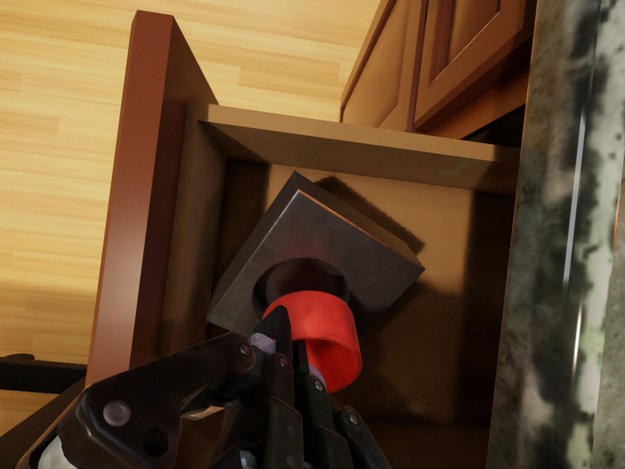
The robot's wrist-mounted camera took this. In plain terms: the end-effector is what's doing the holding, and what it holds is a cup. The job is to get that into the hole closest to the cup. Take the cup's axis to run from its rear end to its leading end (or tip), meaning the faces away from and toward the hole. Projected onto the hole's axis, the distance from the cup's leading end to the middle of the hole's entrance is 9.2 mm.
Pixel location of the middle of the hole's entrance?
(301, 299)
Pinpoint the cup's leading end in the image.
(308, 319)
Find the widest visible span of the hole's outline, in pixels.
98
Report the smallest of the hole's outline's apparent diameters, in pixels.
78
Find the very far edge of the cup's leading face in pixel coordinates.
(312, 345)
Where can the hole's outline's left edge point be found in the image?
(252, 306)
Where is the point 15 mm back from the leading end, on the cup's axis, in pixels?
(308, 341)
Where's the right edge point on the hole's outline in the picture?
(349, 292)
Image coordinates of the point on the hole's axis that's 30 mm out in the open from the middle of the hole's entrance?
(305, 337)
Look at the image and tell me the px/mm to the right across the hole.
1.7
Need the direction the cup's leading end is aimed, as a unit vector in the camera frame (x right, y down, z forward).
[-0.03, -0.59, 0.81]
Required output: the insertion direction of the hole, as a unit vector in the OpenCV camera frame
[-0.11, -0.45, 0.88]
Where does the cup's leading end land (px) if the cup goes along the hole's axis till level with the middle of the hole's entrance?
(306, 308)
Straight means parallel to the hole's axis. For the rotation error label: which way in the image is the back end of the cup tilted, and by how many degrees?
Left, 5.2°
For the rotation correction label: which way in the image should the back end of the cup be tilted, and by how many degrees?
Right, 5.2°
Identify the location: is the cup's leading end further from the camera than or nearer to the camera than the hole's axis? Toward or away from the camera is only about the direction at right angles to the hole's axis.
further
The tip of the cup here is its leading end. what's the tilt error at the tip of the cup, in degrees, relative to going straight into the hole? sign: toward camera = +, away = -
+8.4°
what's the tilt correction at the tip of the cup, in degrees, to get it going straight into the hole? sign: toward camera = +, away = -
-8.4°
